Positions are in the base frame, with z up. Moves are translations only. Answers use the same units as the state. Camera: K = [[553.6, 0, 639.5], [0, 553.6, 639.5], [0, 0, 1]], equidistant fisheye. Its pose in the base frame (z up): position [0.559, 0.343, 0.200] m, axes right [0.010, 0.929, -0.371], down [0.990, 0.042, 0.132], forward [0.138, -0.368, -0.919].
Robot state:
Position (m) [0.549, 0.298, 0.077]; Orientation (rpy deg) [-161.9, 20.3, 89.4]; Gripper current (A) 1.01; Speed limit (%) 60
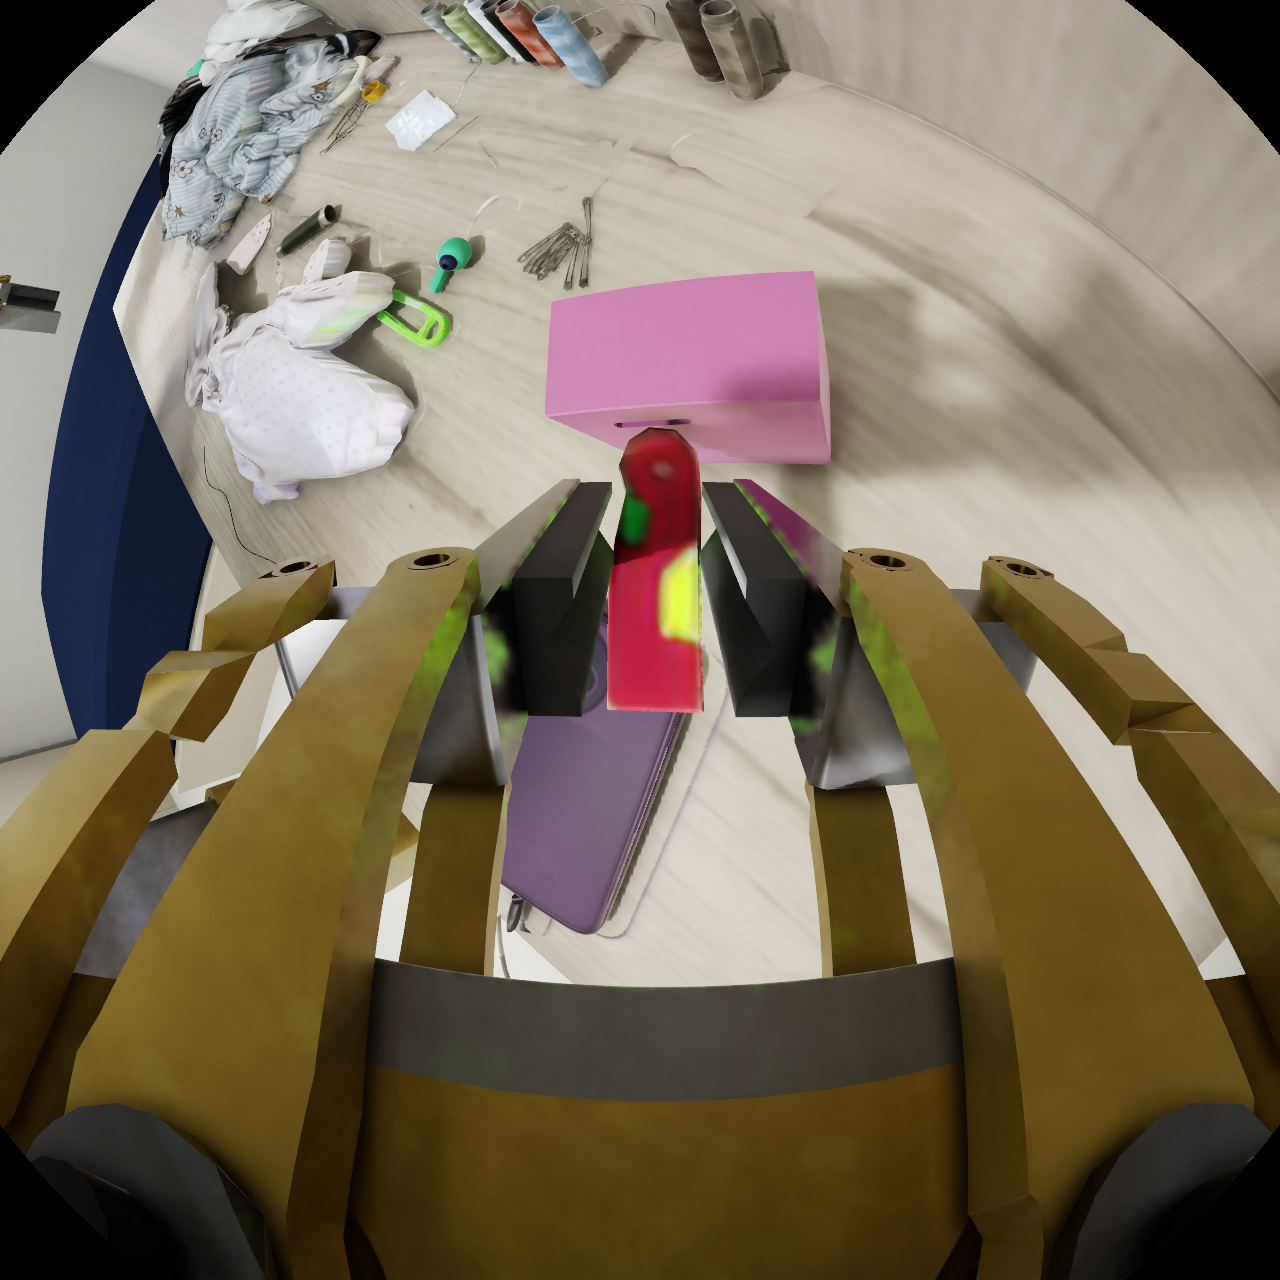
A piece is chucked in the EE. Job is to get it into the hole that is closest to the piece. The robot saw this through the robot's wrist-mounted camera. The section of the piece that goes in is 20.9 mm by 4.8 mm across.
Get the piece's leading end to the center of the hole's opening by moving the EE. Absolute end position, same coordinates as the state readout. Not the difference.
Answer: [0.546, 0.295, 0.074]
